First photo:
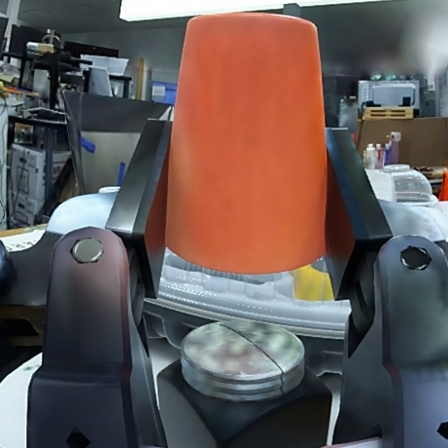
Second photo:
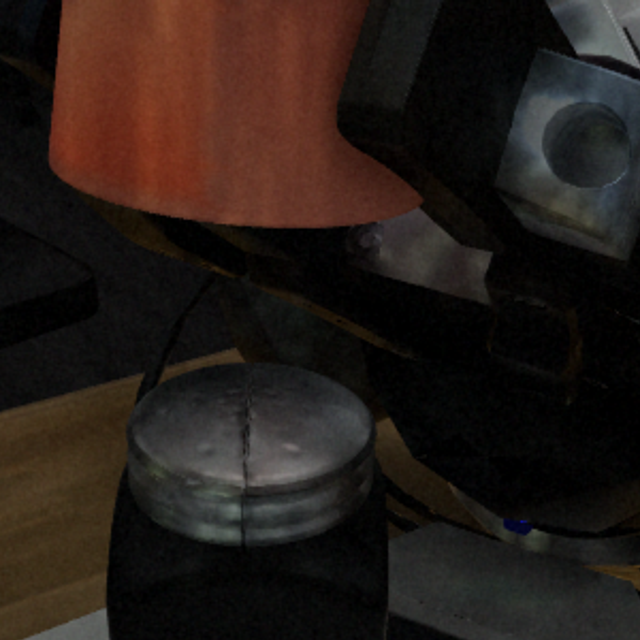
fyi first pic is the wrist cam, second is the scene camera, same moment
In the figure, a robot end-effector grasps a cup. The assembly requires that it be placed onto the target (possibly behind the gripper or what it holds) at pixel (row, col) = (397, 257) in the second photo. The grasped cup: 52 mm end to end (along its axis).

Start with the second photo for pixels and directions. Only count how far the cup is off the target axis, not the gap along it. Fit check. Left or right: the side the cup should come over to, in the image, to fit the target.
Right
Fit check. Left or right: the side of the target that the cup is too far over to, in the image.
Left
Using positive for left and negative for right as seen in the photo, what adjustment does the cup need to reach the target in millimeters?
-2.3 mm
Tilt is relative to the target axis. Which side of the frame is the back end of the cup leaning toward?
Right
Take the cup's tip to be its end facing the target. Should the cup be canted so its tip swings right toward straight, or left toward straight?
Right
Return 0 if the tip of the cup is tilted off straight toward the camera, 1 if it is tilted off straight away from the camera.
0
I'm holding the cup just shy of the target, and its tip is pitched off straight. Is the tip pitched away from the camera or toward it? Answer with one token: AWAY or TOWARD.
TOWARD
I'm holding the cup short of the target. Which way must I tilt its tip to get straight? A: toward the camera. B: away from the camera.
B
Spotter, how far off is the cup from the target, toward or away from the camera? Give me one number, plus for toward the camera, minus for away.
+3.1 mm
